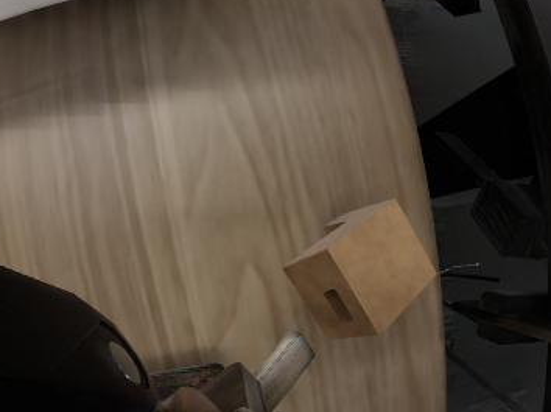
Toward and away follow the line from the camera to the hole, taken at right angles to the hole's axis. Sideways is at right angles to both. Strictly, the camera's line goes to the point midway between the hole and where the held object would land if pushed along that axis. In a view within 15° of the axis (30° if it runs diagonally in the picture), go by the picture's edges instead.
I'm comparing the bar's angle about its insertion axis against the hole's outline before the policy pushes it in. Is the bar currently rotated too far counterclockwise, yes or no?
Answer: No.

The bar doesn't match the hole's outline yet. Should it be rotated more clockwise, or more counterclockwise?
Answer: It should be rotated more counterclockwise.

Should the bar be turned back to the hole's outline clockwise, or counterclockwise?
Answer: counterclockwise

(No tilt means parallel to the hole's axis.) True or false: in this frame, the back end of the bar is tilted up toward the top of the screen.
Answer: False

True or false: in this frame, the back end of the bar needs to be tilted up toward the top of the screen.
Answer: True

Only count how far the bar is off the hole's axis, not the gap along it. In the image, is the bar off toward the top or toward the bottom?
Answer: Bottom

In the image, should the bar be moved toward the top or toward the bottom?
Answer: Top

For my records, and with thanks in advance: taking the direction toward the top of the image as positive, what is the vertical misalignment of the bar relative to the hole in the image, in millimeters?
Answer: -1 mm

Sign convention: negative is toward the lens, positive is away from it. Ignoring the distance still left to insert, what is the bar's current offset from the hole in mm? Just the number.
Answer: 10

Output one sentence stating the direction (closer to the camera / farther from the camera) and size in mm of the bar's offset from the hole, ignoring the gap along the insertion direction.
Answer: The bar is 10 mm farther from the camera.

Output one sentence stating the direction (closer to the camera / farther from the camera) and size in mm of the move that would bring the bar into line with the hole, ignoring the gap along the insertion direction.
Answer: Move it 10 mm closer to the camera.
